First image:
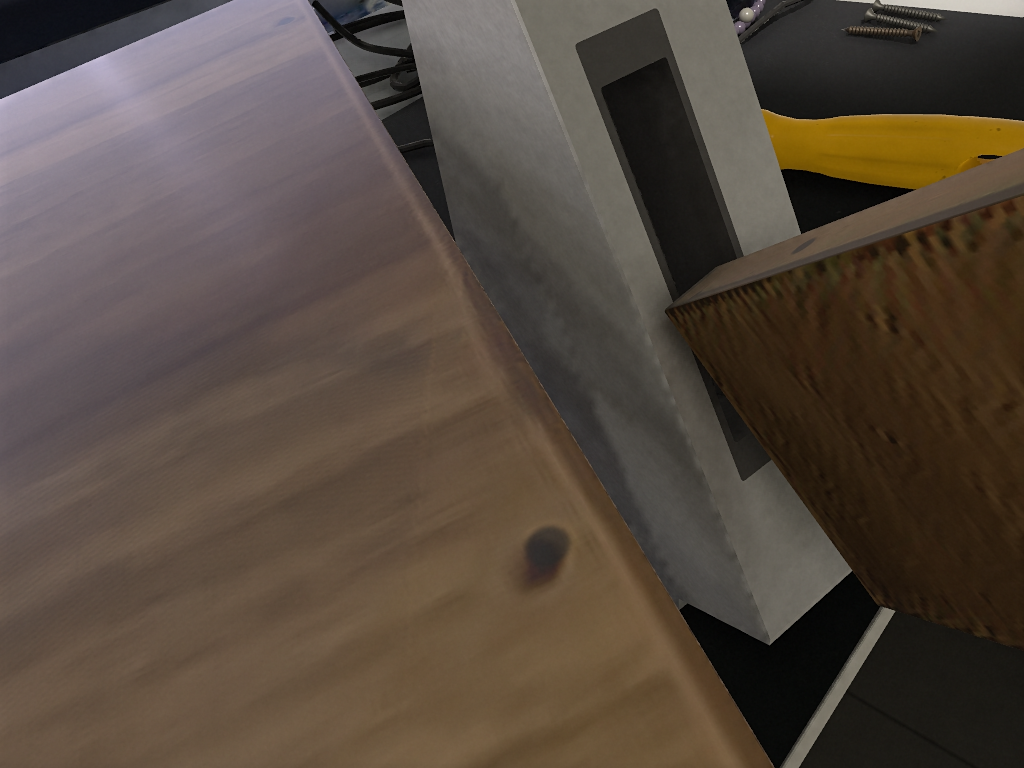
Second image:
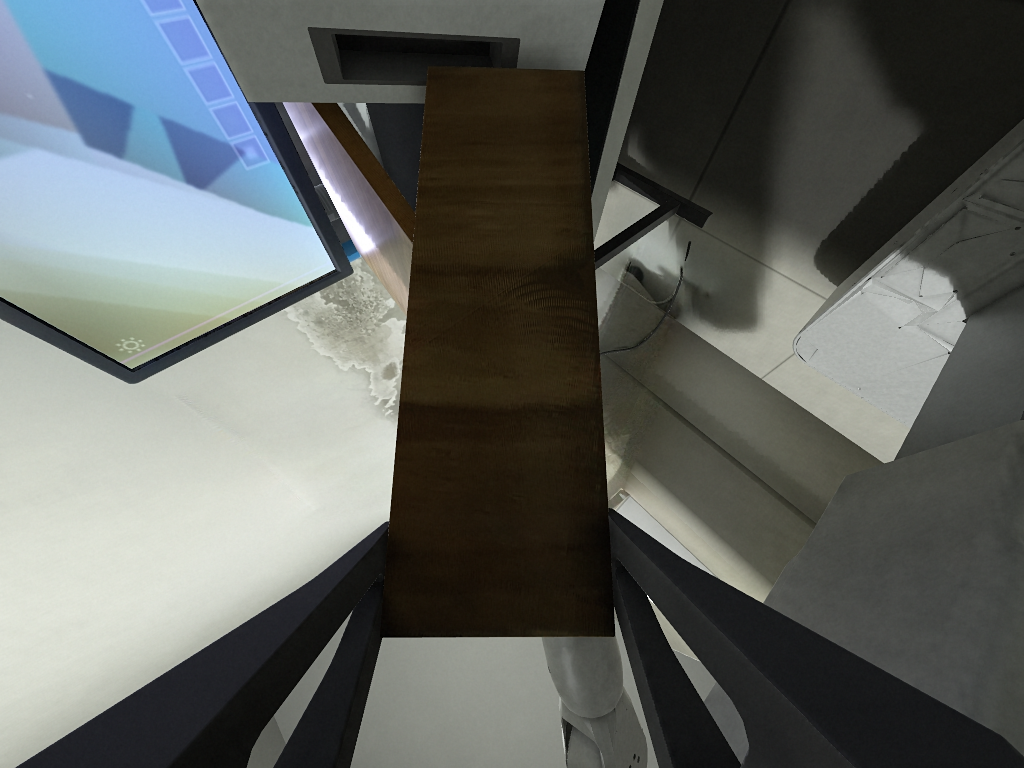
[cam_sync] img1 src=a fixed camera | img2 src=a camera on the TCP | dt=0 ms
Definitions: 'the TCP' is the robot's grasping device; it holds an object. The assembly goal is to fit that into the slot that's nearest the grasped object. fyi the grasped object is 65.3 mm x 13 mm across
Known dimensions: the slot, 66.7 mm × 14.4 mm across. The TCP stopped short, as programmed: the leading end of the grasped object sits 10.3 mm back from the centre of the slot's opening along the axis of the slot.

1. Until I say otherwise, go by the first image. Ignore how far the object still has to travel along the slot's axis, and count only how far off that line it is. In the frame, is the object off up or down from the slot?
down
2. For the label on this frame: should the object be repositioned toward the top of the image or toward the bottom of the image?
Top
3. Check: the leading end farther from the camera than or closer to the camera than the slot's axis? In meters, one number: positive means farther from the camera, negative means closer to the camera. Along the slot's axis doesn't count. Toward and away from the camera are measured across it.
0.016
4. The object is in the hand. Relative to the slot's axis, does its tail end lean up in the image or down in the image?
up
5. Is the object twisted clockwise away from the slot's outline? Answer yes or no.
No
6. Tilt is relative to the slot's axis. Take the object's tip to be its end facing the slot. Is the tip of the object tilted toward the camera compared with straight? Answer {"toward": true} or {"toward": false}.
{"toward": false}
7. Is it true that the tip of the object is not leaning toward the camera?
Yes
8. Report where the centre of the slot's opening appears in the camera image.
(702, 260)
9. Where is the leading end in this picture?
(798, 438)
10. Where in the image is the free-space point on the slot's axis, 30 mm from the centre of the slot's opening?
(844, 251)
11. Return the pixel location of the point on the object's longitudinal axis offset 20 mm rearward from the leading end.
(877, 440)
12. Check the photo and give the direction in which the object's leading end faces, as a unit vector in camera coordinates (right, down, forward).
[-0.25, 0.05, 0.97]
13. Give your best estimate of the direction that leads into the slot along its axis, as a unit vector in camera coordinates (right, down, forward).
[-0.46, -0.09, 0.88]
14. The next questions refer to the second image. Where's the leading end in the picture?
(506, 84)
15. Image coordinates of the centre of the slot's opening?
(423, 60)
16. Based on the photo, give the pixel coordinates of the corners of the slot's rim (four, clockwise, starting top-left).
(330, 33), (502, 42), (498, 83), (342, 79)
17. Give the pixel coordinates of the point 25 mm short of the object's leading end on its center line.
(505, 130)
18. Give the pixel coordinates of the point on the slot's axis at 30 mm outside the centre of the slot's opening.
(435, 109)
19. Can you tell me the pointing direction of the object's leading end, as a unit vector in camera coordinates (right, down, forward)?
[0.01, -0.97, 0.23]
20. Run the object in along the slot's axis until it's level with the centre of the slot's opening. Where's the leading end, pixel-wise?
(500, 69)
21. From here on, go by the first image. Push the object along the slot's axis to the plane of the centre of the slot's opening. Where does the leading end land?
(755, 430)
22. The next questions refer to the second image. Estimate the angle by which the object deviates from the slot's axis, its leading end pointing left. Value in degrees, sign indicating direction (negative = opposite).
-15
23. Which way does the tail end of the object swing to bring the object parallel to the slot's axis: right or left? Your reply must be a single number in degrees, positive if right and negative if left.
15
